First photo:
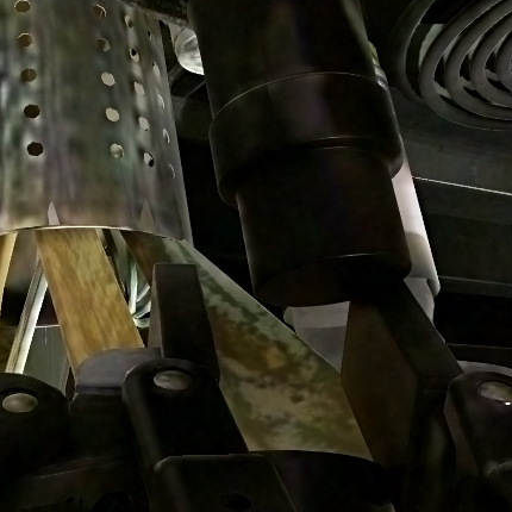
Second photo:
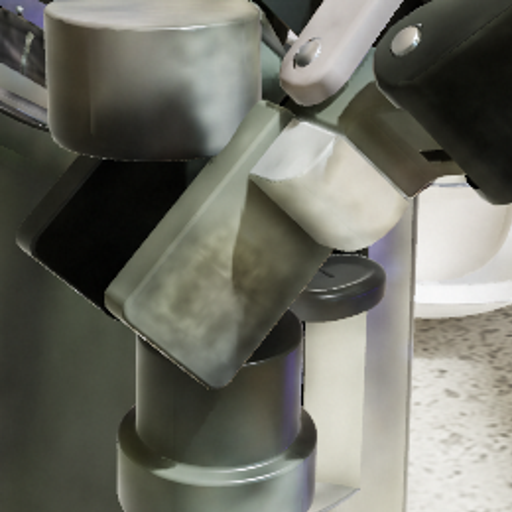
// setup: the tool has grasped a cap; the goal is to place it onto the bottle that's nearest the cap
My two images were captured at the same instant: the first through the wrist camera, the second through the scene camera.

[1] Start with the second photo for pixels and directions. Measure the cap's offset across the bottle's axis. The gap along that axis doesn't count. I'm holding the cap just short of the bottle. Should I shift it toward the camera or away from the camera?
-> I should shift it toward the camera.
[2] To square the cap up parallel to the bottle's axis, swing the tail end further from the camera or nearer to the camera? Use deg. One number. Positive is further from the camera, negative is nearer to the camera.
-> -8
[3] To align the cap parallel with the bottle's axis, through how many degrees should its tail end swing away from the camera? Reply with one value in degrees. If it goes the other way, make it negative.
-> -8
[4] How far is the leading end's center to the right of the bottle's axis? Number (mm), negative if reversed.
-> -9.6
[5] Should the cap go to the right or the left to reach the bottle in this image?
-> The right
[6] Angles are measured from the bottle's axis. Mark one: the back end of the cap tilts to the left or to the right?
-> left
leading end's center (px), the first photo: (285, 470)
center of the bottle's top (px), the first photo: (332, 283)
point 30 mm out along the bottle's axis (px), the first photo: (375, 481)
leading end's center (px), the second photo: (156, 137)
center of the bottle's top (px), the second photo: (220, 325)
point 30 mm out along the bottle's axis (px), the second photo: (224, 137)
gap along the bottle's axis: 26.5 mm
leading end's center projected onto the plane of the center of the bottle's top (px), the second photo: (155, 299)
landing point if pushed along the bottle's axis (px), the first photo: (254, 300)
